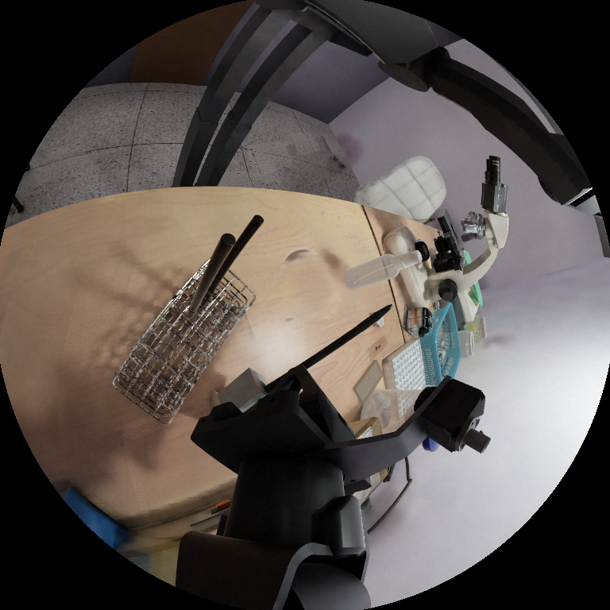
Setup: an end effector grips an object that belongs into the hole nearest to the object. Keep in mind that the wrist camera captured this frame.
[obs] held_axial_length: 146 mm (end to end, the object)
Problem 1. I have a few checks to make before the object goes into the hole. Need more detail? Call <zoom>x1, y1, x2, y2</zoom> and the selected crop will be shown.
<zoom>210, 340, 310, 440</zoom>
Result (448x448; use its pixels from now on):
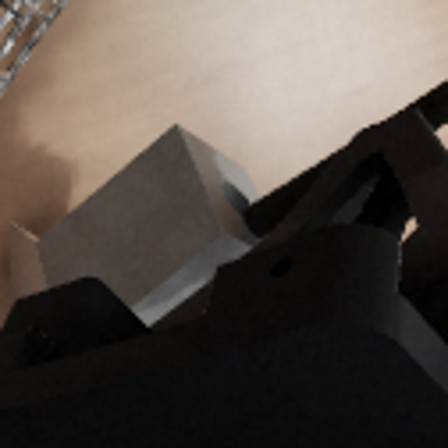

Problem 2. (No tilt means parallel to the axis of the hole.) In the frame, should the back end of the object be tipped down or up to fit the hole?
up

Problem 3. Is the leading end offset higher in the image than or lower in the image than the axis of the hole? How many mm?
5 mm lower

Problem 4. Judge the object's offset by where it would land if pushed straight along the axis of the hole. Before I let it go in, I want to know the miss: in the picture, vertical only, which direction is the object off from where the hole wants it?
Down

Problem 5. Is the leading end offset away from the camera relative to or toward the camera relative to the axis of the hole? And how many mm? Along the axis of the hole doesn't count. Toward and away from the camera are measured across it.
Can't tell exactly from this view: somewhere between 17 mm toward and 5 mm toward. I'd look again from closer, or from another side.
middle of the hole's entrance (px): (239, 201)
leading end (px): (251, 225)
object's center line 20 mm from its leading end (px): (329, 178)
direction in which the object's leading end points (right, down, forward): [-0.83, 0.55, -0.06]

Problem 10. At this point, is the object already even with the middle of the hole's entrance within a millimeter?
yes
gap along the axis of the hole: 1 mm
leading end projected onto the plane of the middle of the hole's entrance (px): (247, 228)
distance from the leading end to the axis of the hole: 9 mm
